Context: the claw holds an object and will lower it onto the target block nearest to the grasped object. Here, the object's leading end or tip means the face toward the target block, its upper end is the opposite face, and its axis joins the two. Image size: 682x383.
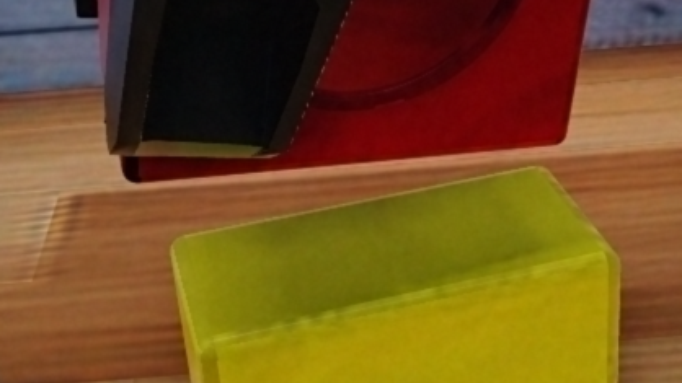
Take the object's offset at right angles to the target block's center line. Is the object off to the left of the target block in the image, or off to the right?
It's off to the left.
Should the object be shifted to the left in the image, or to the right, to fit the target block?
It should be shifted to the right.
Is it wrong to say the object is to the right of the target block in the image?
Yes
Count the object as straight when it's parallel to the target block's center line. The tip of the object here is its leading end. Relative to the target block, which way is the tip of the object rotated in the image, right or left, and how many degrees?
Left, 8 degrees
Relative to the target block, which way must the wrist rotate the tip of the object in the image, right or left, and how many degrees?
Right, 8 degrees
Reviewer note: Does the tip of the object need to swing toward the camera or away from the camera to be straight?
The tip needs to swing 4° toward the camera.
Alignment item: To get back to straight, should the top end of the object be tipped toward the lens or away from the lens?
The top end should be tipped 4° away from the lens.
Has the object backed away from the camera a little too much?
Yes
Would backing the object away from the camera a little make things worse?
Yes
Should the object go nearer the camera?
Yes
